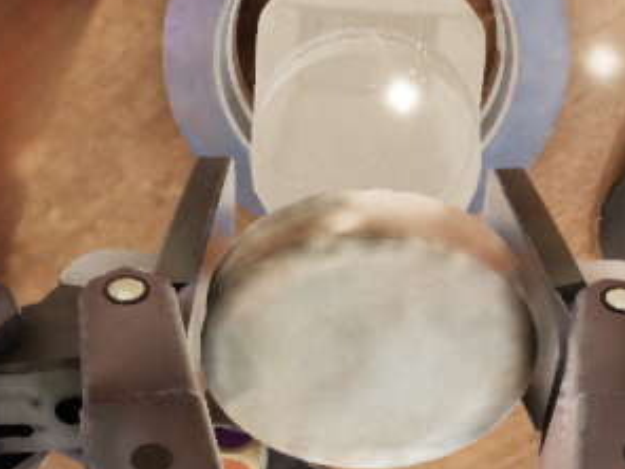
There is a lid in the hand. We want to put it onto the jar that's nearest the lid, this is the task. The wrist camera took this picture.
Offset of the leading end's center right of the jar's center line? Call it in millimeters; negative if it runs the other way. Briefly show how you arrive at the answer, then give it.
Leading end at (367, 321), jar at (365, 164)
Gap along the axis ≈ 18.9 mm
Pushed straight on, it lands at (367, 256)
Its miss has a component of 3.6 px right
Scale that way ≈ 6.28 px/mm
Offset = 3.6 / 6.28 = 0.6 mm
Final answer: +0.6
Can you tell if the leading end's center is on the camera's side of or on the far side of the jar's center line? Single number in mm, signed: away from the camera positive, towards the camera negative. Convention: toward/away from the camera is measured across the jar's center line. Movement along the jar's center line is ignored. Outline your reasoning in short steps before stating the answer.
Leading end at (367, 321), jar at (365, 164)
Gap along the axis ≈ 18.9 mm
Pushed straight on, it lands at (367, 256)
Its miss has a component of 91.5 px away from the camera
Scale that way ≈ 5.5 px/mm
Offset = 91.5 / 5.5 = 16.6 mm
Final answer: +16.6
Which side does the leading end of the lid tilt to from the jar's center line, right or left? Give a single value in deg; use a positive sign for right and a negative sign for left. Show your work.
Leading end at (367, 321)
10 mm back along its center line: (367, 369)
If it were straight, that would be at (367, 363)
The difference has a component of 0.7 px right
At about 7.79 px/mm, that's 0.7 / 7.79 = 0.1 mm
Its rear end leans asin(0.1 / 10) = 1° that way, so its leading end points left
Final answer: -1
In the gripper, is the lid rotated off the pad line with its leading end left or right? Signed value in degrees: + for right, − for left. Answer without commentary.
+2
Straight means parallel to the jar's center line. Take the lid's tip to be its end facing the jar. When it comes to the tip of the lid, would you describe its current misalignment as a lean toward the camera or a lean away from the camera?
Toward
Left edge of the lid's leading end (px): (207, 314)
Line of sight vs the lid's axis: 41°
